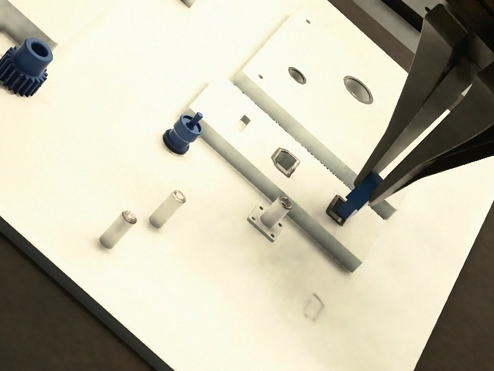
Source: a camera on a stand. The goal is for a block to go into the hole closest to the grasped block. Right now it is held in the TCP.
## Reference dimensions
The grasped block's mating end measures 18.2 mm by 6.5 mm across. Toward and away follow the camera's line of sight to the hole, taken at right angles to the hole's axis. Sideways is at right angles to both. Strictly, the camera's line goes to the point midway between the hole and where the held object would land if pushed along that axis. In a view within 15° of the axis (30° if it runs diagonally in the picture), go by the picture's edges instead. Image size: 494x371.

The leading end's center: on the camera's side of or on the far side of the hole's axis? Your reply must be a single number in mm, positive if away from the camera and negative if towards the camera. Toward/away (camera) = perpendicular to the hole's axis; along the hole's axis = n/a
-0.9
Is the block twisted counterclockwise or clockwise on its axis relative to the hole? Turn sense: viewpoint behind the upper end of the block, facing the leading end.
clockwise
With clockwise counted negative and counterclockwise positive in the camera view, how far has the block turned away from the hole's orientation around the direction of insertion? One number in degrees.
-12°
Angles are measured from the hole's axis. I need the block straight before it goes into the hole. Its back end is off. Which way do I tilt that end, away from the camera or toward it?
Toward the camera.
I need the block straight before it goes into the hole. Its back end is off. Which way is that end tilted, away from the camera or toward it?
Away from the camera.
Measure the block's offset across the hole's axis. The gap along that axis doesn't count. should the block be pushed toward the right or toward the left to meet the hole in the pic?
toward the left
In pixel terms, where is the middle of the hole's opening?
[339, 210]
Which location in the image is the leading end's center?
[346, 212]
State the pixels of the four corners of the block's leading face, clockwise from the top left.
[335, 212], [348, 203], [356, 213], [344, 221]
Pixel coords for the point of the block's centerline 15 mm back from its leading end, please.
[365, 193]
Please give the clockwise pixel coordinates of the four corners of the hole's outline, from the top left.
[338, 197], [349, 207], [339, 223], [328, 212]
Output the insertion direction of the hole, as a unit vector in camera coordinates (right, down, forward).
[-0.59, 0.63, 0.51]
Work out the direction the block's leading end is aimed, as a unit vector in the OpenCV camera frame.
[-0.61, 0.66, 0.44]
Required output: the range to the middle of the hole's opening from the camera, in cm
93.0 cm
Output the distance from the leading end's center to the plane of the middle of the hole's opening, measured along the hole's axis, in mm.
2.2
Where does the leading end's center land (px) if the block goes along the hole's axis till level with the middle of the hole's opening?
[343, 215]
